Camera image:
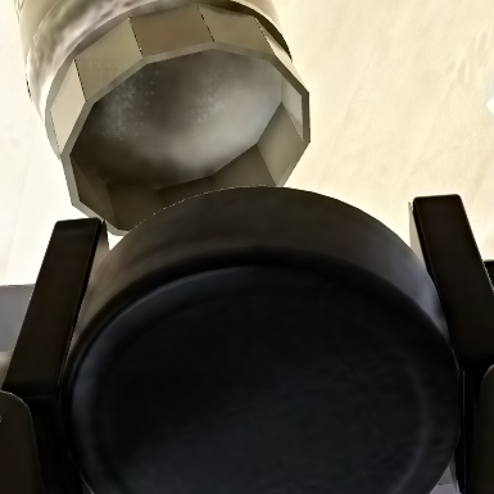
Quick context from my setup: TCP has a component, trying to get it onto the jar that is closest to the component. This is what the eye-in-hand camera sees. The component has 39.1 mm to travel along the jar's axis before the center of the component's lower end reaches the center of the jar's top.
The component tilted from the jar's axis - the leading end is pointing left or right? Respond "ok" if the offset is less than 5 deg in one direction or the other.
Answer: right
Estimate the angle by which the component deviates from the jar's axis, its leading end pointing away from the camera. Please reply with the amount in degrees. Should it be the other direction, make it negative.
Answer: 18
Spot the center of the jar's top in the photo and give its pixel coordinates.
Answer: (190, 148)
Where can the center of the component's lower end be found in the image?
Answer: (261, 339)
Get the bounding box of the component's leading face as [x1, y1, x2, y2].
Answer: [79, 181, 443, 478]
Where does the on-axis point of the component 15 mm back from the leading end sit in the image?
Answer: (261, 424)
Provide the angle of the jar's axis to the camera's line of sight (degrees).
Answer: 44 deg
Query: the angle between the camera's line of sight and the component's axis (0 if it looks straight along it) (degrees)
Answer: 40 deg
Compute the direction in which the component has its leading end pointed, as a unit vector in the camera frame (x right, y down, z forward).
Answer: [0.01, -0.35, 0.94]
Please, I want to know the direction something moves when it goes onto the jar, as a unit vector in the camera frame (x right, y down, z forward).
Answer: [-0.30, -0.54, 0.79]
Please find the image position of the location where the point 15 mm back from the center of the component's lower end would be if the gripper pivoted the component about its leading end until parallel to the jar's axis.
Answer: (299, 439)
